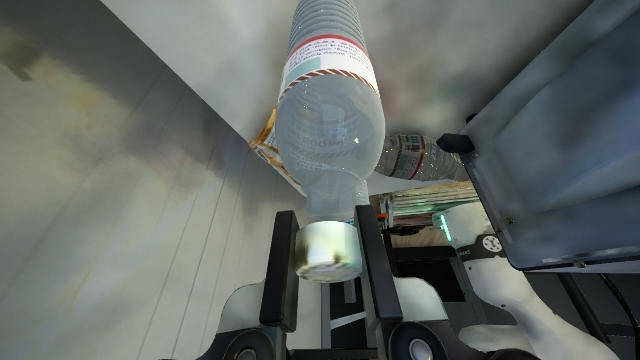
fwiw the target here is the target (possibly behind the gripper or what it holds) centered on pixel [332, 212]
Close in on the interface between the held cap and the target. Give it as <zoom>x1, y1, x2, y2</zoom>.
<zoom>260, 140, 400, 280</zoom>
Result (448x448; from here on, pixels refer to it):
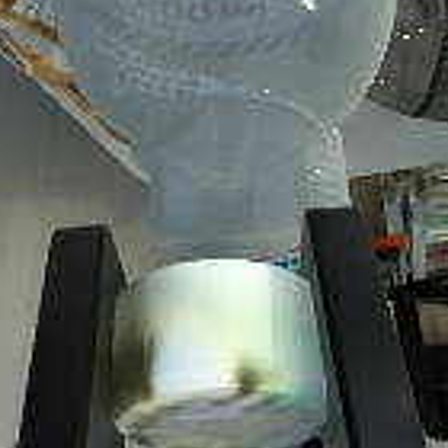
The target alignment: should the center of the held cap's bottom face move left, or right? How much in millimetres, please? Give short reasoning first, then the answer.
Leading end at (217, 312), target at (230, 233)
Gap along the axis ≈ 11.7 mm
Pushed straight on, it lands at (215, 229)
Its miss has a component of 15.4 px left
Scale that way ≈ 7.04 px/mm
Offset = 15.4 / 7.04 = 2.2 mm
Final answer: 2.2 mm right
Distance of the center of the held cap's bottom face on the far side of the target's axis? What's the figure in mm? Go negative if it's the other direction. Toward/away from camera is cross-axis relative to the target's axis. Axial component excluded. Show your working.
Leading end at (217, 312), target at (230, 233)
Gap along the axis ≈ 11.7 mm
Pushed straight on, it lands at (215, 229)
Its miss has a component of 4.2 px toward the camera
Scale that way ≈ 2.6 px/mm
Offset = 4.2 / 2.6 = 1.6 mm
Final answer: -1.6
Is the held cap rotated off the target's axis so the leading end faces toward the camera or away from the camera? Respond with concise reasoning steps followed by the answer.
If it were straight, the held cap would be seen about 76° from end-on
It's seen about 64° from end-on
Its rear end leans 76 - 64 = 12° toward the camera, so its leading end points away from the camera
Final answer: away
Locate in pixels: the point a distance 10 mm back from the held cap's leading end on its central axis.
(220, 390)
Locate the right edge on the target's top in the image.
(316, 231)
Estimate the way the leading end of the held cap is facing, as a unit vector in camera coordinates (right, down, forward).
[-0.01, -0.73, 0.68]
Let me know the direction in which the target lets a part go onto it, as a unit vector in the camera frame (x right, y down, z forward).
[0.00, -0.86, 0.51]
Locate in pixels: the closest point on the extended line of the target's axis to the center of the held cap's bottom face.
(233, 315)
